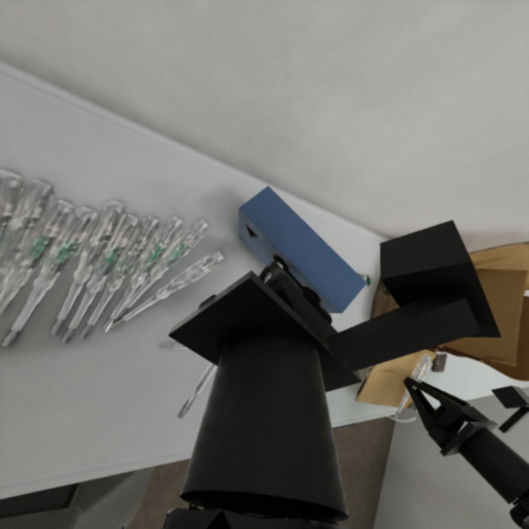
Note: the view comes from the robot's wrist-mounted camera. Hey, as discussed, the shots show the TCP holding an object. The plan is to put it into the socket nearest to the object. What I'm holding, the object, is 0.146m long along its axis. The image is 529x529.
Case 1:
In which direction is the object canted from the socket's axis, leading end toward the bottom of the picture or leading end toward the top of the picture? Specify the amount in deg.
Up, 11.9°
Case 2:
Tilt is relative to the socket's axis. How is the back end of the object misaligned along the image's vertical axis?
Tilted down
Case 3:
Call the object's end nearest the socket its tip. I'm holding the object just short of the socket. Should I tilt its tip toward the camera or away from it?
Toward the camera.
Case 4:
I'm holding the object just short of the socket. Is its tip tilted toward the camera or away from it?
Away from the camera.
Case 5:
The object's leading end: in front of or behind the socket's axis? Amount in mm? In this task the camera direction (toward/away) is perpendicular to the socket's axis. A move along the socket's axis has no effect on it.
Hard to tell from this view: somewhere between 7.0 mm in front and 7.0 mm behind. I'd look again from closer, or from another side.
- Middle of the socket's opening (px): [281, 262]
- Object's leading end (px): [278, 265]
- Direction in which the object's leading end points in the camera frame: [0.51, -0.74, 0.44]
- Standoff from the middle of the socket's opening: 5.5 mm
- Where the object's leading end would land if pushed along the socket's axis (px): [281, 262]
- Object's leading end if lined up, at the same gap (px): [277, 266]
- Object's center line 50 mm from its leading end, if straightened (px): [243, 298]
